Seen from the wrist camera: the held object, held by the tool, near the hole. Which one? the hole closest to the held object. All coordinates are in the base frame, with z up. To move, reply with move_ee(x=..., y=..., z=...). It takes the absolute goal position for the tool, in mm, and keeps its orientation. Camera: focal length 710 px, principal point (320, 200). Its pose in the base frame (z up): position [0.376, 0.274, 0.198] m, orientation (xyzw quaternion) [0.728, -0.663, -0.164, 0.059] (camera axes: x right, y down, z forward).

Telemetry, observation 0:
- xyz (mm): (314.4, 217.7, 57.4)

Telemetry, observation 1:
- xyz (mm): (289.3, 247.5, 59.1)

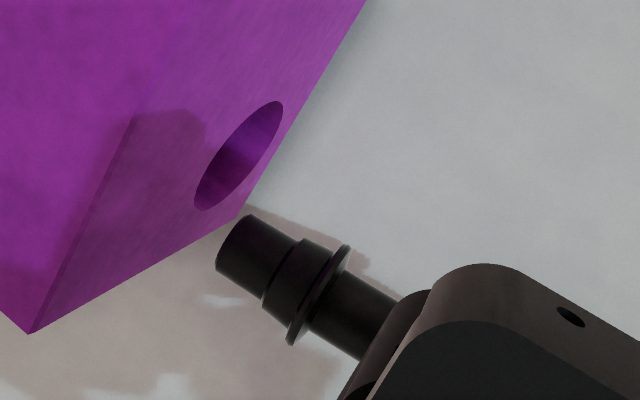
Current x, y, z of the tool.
(289.3, 247.5, 59.1)
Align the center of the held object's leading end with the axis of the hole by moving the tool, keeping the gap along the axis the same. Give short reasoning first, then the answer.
Now at (289.3, 247.5, 59.1)
Move by (10.8, -8.1, -9.4)
x: 289.3 + 10.8 = 300.1
y: 247.5 - 8.1 = 239.4
z: 59.1 - 9.4 = 49.7
Answer: move_ee(x=300.1, y=239.4, z=49.7)
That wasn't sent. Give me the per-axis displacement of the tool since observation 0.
(-25.1, 29.8, 1.7)
